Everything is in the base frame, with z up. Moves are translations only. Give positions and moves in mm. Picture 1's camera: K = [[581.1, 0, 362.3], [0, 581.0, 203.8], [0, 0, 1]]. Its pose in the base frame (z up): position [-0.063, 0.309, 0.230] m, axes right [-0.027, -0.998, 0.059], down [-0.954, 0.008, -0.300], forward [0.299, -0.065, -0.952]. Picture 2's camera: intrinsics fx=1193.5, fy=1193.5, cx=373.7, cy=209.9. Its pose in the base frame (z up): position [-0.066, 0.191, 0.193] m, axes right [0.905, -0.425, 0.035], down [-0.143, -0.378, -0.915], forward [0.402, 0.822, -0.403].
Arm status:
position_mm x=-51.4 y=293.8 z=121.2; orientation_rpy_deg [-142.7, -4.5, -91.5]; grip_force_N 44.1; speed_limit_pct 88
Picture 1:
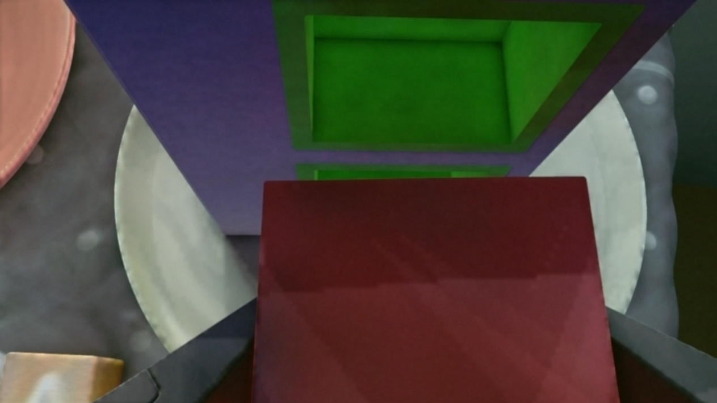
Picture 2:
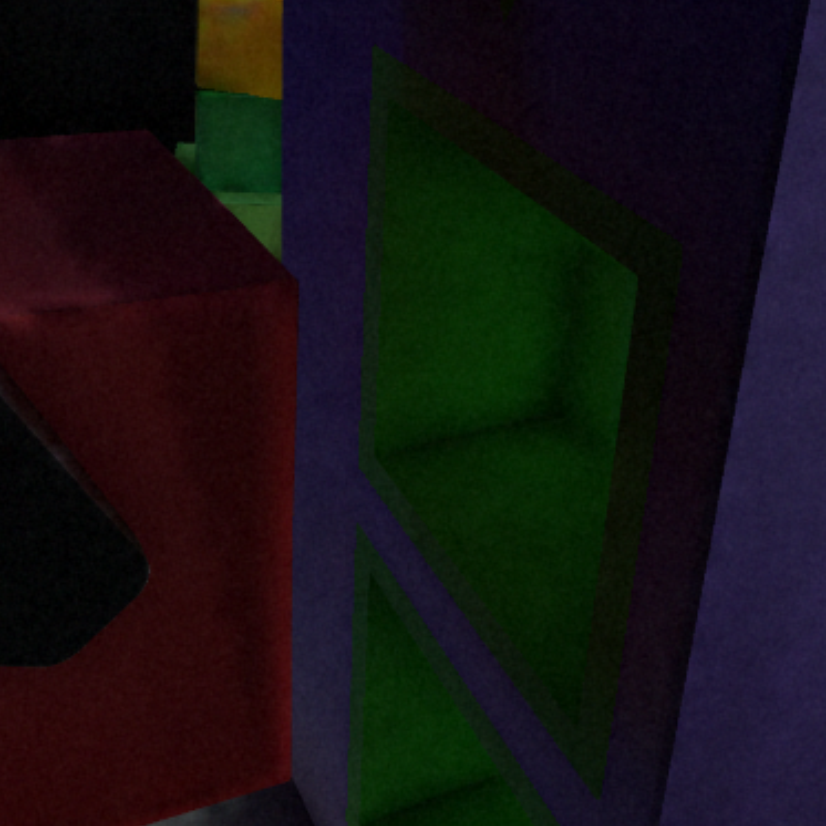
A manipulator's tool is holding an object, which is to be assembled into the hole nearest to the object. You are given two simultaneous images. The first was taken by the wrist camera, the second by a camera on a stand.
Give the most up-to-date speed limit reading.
88%

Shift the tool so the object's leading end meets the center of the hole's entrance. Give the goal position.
x=-22.9 y=289.0 z=121.3
